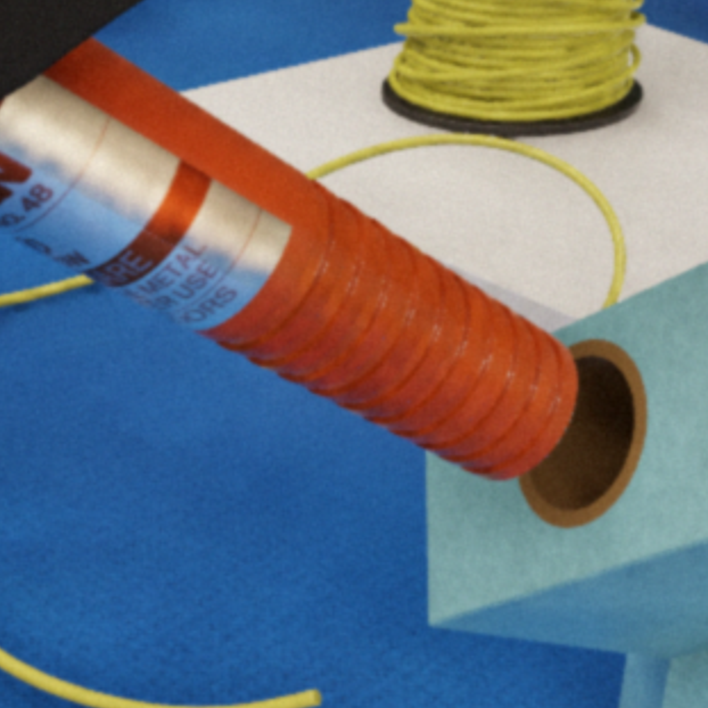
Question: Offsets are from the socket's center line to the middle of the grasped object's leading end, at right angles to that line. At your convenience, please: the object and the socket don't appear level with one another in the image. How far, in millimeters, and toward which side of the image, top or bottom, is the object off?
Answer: Toward the top, 0.8 mm
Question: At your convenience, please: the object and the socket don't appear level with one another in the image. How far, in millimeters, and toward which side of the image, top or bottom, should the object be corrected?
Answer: Toward the bottom, 0.8 mm
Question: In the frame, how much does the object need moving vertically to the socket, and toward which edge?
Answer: 0.8 mm, toward the bottom edge
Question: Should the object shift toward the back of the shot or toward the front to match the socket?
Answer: Toward the back
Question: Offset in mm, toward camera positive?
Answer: 2.4 mm
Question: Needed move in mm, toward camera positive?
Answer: -2.4 mm
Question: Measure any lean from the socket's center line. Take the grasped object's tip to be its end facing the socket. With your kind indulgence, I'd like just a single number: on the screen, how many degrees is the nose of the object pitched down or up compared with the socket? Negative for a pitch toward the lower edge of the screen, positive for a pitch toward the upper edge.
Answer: -11°
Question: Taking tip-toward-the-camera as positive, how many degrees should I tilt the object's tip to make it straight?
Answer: 4 degrees
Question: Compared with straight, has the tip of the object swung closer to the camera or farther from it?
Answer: farther
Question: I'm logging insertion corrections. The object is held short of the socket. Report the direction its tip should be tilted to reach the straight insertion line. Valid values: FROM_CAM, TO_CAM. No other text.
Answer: TO_CAM
